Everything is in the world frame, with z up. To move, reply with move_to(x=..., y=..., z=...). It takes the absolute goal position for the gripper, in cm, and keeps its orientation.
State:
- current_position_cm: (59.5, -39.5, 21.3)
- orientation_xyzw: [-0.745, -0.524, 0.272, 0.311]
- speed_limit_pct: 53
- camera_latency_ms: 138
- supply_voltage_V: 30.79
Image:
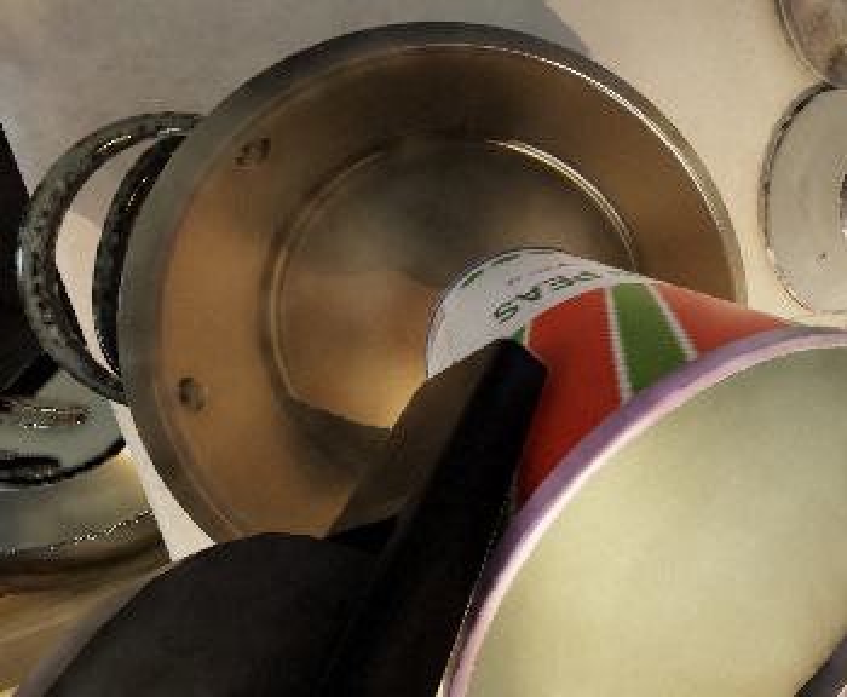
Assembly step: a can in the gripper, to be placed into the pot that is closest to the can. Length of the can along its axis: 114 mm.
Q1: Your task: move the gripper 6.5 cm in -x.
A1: move_to(x=53.0, y=-39.5, z=21.3)
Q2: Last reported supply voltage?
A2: 30.79 V
